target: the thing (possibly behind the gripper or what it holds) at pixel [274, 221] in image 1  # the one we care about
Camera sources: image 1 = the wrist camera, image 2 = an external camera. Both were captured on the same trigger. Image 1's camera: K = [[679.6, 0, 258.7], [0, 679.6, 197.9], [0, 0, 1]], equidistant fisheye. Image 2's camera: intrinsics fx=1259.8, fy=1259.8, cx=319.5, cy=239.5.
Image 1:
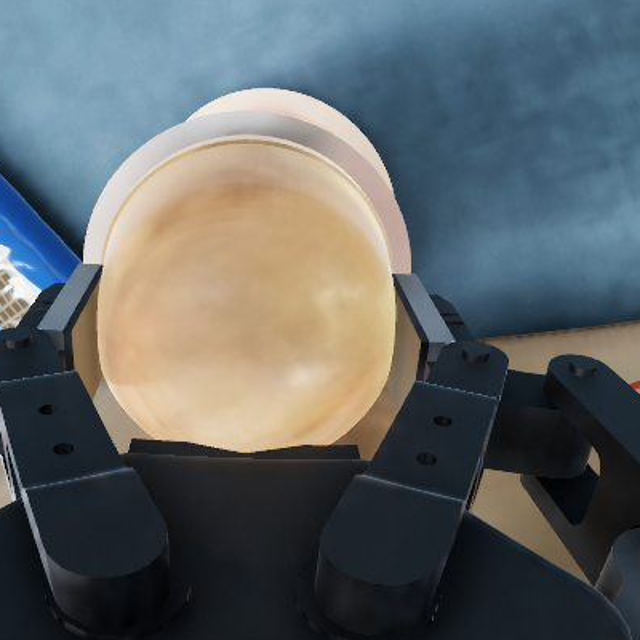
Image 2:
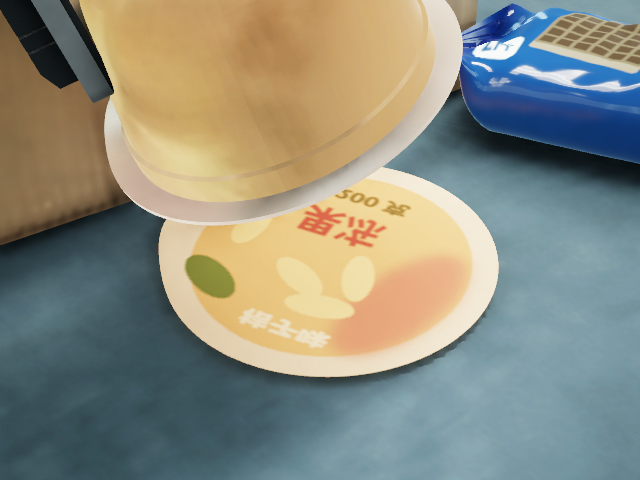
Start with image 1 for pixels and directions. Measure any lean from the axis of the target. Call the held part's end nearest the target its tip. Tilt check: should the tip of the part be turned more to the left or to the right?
right
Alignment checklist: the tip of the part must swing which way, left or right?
right
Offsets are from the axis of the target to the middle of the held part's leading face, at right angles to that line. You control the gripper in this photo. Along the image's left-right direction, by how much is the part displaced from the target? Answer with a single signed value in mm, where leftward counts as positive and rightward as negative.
-10.7 mm
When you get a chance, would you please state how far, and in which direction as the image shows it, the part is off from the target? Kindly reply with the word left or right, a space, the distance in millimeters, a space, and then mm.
right 10.7 mm
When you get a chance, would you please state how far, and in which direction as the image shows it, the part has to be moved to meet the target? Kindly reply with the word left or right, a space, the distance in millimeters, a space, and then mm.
left 10.7 mm
